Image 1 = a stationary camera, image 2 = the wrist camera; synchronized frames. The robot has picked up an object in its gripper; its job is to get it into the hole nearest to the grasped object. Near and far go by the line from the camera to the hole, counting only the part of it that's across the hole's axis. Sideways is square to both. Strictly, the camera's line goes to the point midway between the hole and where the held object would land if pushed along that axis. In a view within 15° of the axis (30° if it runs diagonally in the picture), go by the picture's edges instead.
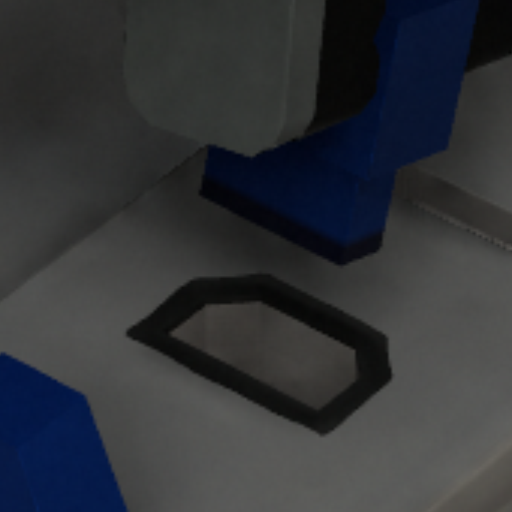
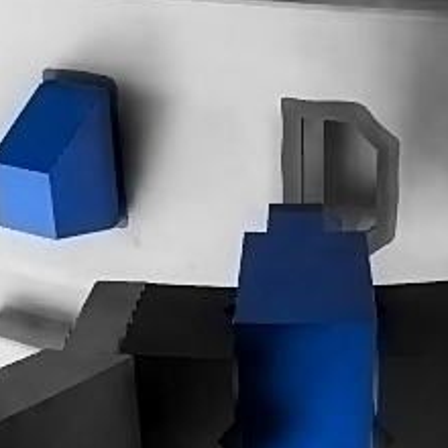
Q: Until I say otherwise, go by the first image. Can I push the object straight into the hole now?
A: No. Swing the object's tail end 10.3 deg left and 12.5 deg toward the camera, pivoting on its leading end. Move the object 2 mm left and 1 mm away from the camera. Then slide it straight in.

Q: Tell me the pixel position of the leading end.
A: x=296, y=219

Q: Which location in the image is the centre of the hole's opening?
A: x=274, y=344

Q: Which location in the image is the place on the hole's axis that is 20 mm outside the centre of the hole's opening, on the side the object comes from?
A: x=274, y=173

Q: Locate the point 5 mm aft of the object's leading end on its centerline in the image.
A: x=306, y=170

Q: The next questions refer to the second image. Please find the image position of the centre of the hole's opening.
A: x=338, y=186

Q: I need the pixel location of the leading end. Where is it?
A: x=305, y=263

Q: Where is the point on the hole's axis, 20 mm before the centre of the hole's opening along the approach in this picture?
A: x=293, y=265

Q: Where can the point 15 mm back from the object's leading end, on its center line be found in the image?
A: x=305, y=341

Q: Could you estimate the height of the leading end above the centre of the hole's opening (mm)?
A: 16 mm

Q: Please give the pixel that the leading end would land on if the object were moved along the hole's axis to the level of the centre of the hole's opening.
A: x=339, y=202

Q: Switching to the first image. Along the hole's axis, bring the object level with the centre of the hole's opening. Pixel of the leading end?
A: x=295, y=354
